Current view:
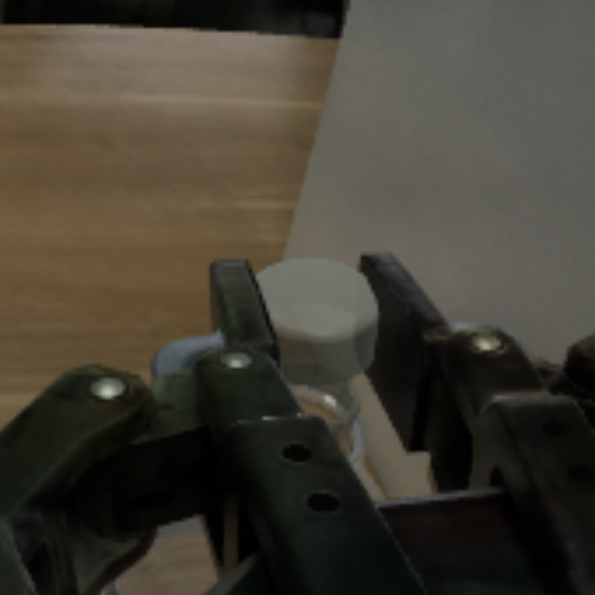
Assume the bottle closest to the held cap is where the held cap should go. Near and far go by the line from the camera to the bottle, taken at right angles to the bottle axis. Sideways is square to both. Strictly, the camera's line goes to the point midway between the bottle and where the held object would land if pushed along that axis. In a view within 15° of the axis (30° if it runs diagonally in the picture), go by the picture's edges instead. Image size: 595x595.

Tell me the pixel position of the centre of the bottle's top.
[313, 390]
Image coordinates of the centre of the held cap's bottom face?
[309, 342]
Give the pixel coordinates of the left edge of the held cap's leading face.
[244, 329]
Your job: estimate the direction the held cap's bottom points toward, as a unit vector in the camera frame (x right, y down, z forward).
[0.04, 0.82, 0.57]
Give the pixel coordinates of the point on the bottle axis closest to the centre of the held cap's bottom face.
[329, 344]
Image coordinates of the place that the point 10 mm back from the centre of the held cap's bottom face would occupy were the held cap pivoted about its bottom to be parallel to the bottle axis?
[322, 300]
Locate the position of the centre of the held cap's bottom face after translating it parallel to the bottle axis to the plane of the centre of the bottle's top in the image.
[293, 387]
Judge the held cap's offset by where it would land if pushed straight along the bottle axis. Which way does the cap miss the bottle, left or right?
left
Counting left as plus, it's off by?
4 mm
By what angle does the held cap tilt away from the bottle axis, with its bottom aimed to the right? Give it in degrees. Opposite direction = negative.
+10
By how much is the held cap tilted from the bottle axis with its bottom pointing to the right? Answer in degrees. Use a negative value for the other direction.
+10
